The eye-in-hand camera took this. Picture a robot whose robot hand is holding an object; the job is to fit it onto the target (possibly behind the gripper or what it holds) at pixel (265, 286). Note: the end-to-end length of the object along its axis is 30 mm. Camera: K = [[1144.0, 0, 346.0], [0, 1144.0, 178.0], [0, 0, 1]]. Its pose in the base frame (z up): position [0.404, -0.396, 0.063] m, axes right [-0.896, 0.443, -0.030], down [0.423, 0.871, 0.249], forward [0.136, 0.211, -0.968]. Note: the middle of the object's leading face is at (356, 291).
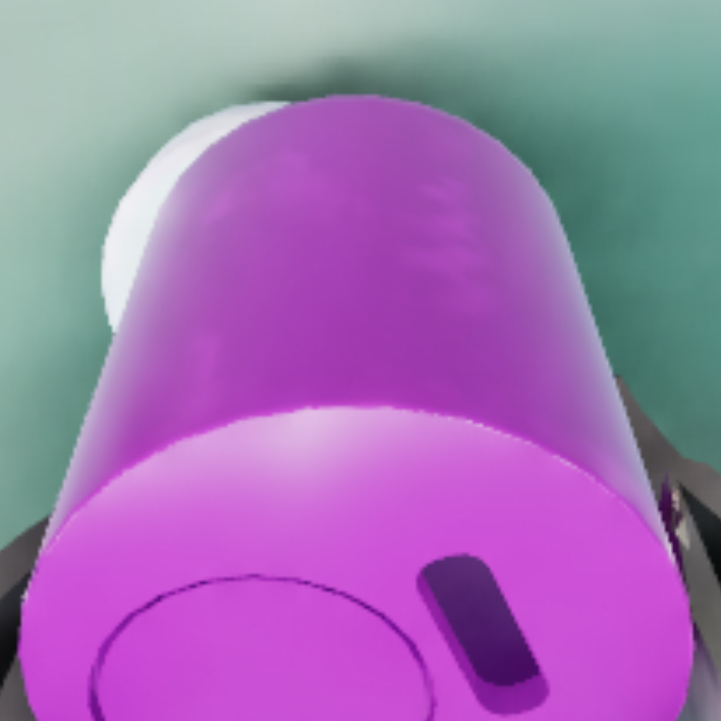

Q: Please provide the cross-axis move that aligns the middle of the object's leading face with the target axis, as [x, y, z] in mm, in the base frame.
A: [6.3, -1.5, 0.0]
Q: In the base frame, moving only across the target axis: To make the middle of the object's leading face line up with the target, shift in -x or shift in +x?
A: +x
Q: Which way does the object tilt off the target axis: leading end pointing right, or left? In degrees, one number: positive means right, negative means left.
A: -3
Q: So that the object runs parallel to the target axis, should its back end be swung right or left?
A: Left
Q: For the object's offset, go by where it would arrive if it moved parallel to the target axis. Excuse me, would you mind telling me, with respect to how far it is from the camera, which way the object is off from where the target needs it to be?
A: Too near the camera
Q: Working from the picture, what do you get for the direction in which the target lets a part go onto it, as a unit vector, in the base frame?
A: [0.00, 0.00, -1.00]
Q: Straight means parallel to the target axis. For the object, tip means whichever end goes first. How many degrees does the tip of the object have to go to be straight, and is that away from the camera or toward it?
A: 11°, away from the camera
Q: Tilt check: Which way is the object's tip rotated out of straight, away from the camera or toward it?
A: The tip is rotated 11° toward the camera.
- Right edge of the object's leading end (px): (564, 321)
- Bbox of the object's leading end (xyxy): [145, 93, 569, 459]
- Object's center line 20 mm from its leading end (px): (355, 506)
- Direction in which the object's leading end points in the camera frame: [0.01, -0.43, 0.90]
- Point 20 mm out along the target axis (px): (227, 417)
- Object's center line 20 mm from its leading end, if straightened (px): (347, 436)
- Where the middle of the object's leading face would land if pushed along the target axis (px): (357, 267)
